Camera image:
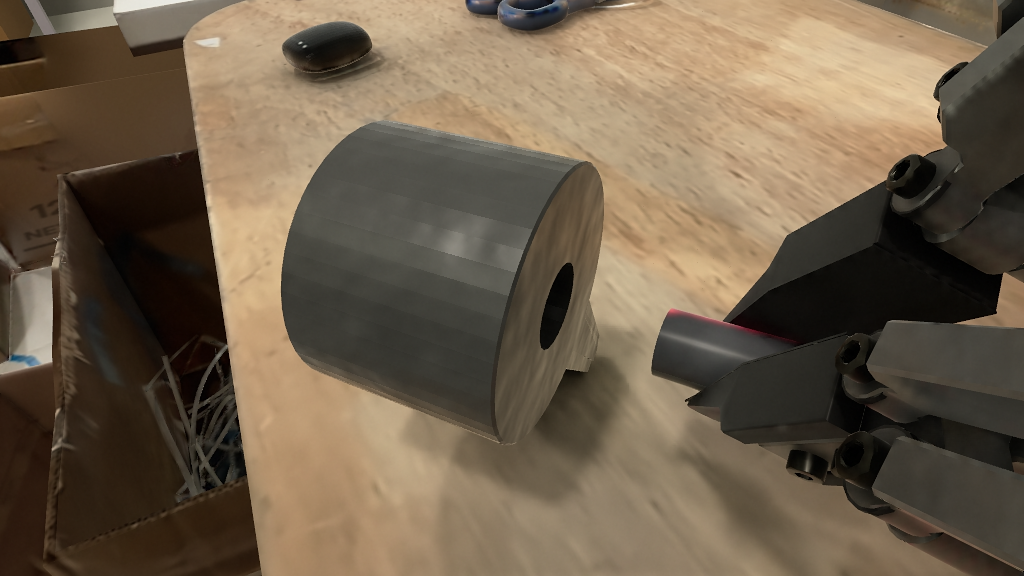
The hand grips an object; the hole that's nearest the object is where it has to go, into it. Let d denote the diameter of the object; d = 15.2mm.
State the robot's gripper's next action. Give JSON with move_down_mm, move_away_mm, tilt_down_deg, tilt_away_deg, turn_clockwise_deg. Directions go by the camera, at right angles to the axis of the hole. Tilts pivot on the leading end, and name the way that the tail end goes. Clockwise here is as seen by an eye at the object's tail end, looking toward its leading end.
{"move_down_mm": -0.8, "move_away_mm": -3.6, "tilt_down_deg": 0, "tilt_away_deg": 6, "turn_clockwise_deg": 0}
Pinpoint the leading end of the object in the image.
(663,341)
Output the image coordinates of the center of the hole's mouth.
(557,306)
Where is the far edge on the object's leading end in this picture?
(669,343)
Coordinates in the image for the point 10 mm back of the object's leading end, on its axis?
(709,355)
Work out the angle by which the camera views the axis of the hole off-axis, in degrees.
76°
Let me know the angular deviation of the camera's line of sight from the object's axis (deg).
80°
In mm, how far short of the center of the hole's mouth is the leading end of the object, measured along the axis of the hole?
24.1 mm
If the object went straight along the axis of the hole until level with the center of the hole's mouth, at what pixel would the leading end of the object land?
(560,310)
